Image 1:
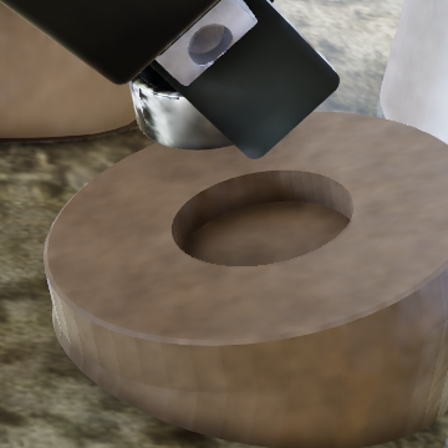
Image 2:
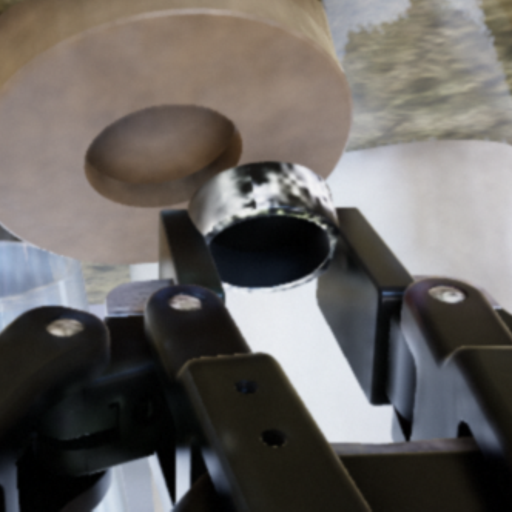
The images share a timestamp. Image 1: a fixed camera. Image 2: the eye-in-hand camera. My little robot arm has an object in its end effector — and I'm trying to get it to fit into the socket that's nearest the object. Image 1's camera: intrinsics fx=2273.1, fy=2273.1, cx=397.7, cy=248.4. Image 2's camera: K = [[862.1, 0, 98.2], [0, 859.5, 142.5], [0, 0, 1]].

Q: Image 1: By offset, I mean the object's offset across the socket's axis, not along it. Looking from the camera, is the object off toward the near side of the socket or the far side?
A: Far side
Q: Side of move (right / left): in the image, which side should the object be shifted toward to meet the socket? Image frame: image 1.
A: Right
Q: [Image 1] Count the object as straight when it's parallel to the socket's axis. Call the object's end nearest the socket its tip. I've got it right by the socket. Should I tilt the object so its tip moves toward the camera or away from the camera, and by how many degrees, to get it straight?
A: Tip toward the camera, 6°
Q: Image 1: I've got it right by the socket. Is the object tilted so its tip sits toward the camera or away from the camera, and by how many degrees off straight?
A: Tip away from the camera, 6°
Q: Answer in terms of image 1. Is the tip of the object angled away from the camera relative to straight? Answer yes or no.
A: yes
